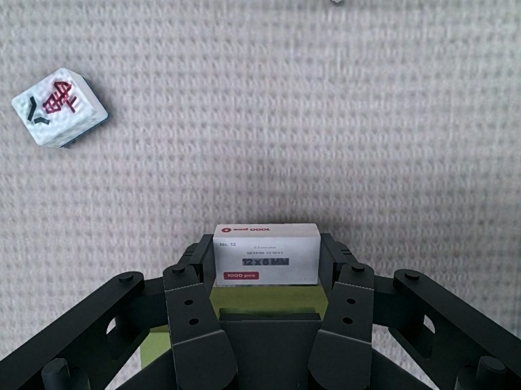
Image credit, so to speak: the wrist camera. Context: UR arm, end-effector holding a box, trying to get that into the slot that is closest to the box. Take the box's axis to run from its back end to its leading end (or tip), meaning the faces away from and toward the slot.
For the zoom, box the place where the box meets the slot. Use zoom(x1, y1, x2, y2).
zoom(150, 160, 380, 390)
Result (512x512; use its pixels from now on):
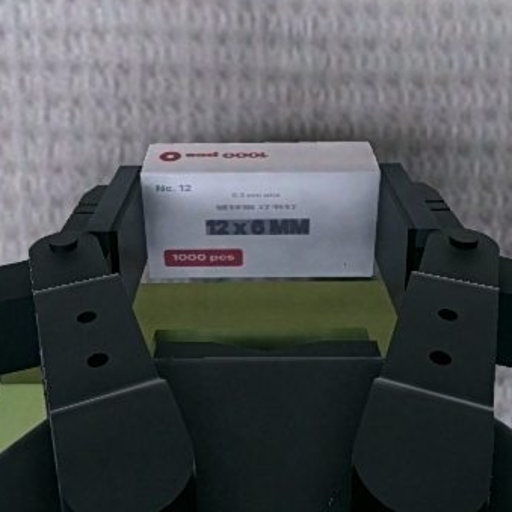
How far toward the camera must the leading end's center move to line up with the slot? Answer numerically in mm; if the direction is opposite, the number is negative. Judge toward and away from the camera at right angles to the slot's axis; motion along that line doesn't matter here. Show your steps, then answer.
Leading end at [260, 258], slot at [261, 347]
Gap along the axis ≈ 27.3 mm
Pushed straight in, it lands at [261, 358]
Its miss has a component of 11.1 px toward the camera
Scale that way ≈ 2.08 px/mm
Offset = 11.1 / 2.08 = 5.3 mm
=> -5.3
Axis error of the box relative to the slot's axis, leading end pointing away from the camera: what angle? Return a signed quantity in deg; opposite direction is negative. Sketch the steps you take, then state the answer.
If it were straight, the box would be seen about 67° from end-on
It's seen about 52° from end-on
Its back end leans 67 - 52 = 15° toward the camera, so its leading end points away from the camera
=> 15
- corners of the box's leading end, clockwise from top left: [157, 241], [362, 240], [373, 277], [149, 279]
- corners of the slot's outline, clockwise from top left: [155, 329], [365, 327], [380, 368], [143, 370]
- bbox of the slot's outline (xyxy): [143, 327, 380, 370]
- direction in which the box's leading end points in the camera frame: [0.01, 0.93, 0.37]
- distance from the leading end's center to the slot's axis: 5.3 mm
